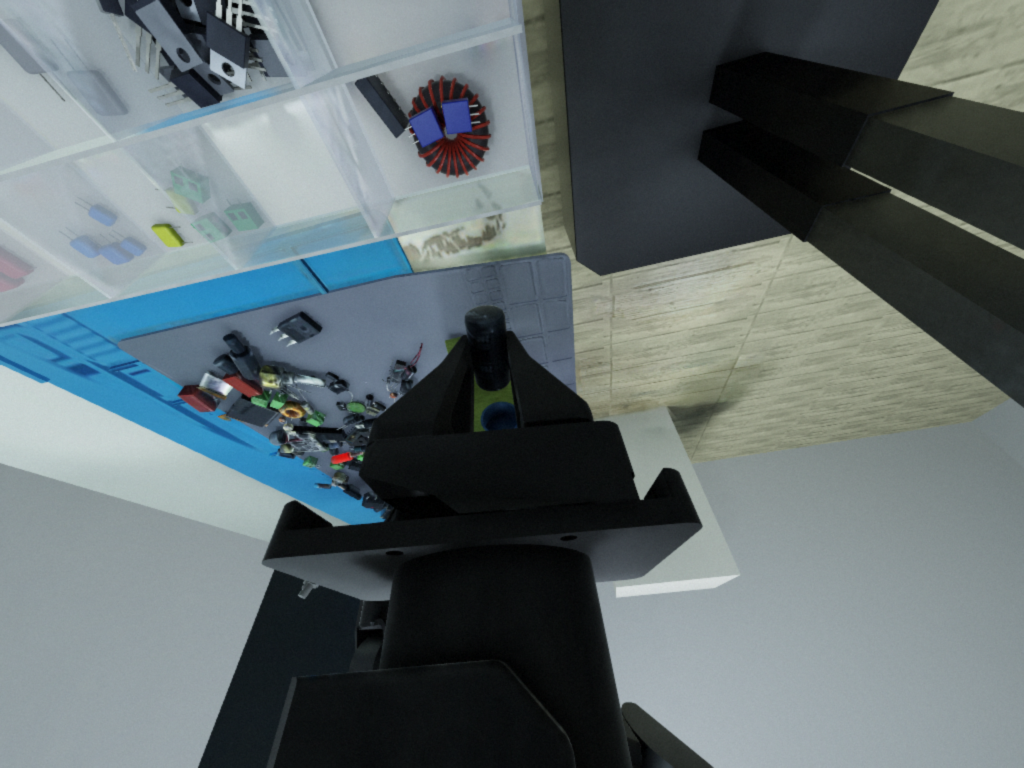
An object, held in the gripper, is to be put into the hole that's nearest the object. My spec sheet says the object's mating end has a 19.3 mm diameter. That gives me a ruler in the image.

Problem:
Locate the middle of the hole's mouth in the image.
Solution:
(500, 418)

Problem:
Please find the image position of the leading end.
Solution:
(493, 381)

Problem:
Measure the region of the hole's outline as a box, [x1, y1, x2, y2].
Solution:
[482, 403, 518, 433]

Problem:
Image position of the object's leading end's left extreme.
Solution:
(476, 383)

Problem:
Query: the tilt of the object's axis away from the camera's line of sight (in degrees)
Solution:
51°

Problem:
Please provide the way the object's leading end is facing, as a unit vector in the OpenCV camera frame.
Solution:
[0.08, 0.76, 0.64]

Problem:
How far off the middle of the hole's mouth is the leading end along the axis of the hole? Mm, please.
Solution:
20 mm

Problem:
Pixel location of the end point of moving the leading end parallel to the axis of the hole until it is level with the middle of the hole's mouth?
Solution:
(497, 403)

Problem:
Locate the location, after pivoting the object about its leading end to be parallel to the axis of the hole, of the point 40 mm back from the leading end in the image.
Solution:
(485, 323)

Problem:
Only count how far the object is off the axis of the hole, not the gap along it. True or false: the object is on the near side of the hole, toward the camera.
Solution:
False

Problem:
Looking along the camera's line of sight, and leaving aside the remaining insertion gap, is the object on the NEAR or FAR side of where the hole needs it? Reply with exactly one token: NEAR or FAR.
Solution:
FAR

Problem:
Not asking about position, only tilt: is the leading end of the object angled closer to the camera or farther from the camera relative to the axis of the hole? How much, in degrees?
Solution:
closer, 11°

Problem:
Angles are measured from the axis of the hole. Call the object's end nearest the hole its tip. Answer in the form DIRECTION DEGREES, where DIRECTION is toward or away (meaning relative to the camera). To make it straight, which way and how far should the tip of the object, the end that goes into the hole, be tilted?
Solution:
away 11
